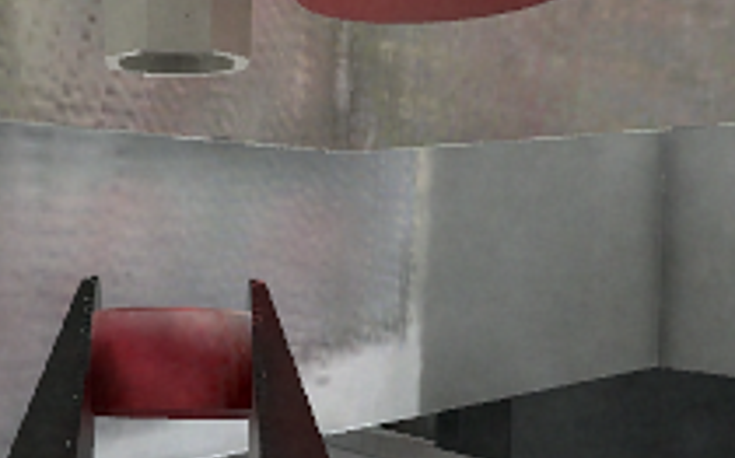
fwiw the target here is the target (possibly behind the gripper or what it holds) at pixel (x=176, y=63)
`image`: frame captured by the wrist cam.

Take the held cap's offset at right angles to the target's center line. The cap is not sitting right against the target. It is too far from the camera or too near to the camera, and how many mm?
Too far from the camera, by 9.9 mm.

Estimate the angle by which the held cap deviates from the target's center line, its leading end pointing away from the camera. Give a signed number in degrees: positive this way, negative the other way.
12

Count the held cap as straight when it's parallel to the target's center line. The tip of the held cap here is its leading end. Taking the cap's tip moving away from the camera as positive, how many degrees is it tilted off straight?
12°

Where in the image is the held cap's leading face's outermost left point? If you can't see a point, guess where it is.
(85, 314)

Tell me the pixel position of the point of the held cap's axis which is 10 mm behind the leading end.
(172, 392)

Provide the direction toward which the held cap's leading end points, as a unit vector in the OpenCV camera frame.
[0.01, -0.98, 0.18]

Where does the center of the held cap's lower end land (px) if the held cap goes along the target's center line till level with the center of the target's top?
(176, 78)

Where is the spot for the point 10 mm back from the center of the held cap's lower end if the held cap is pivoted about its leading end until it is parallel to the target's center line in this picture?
(171, 391)
